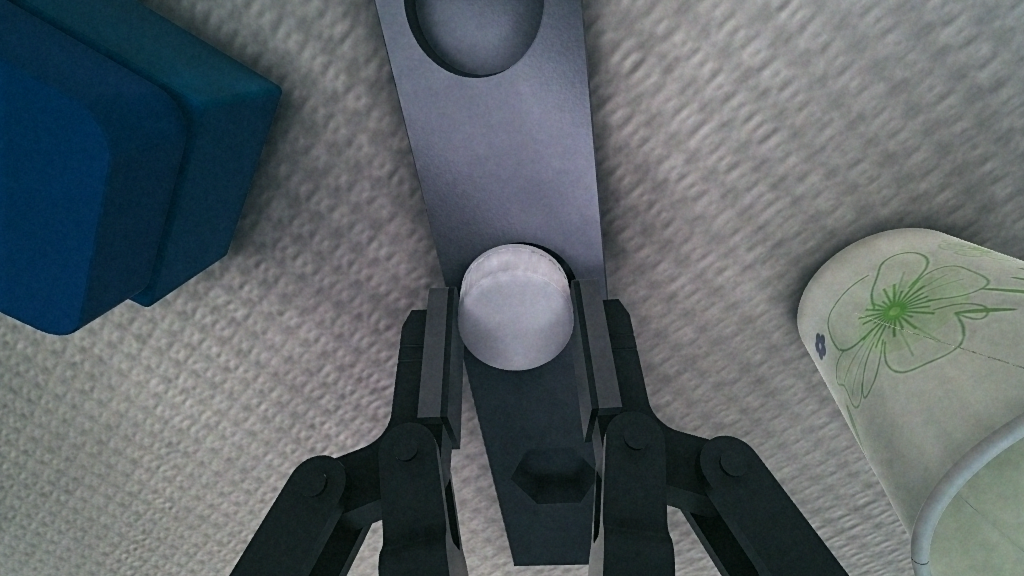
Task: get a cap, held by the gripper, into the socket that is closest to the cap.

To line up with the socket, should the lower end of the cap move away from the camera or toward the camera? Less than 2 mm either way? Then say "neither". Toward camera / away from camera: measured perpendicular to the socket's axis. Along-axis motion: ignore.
neither
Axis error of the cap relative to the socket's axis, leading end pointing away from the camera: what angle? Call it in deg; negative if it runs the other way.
1.1
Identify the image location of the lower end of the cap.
[515, 293]
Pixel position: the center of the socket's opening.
[522, 293]
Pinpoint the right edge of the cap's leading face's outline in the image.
[568, 299]
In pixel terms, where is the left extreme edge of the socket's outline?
[468, 284]
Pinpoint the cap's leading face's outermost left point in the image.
[461, 287]
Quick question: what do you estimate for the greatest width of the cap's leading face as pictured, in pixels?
108
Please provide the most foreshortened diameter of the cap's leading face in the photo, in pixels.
95
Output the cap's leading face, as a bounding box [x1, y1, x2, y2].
[461, 243, 568, 339]
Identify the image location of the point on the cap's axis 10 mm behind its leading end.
[515, 310]
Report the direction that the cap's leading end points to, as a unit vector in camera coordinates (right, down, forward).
[-0.01, -0.45, 0.89]
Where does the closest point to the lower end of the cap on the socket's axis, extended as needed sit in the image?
[522, 295]
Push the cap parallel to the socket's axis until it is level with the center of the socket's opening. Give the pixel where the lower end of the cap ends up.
[515, 291]
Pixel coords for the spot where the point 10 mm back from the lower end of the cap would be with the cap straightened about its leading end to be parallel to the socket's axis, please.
[512, 310]
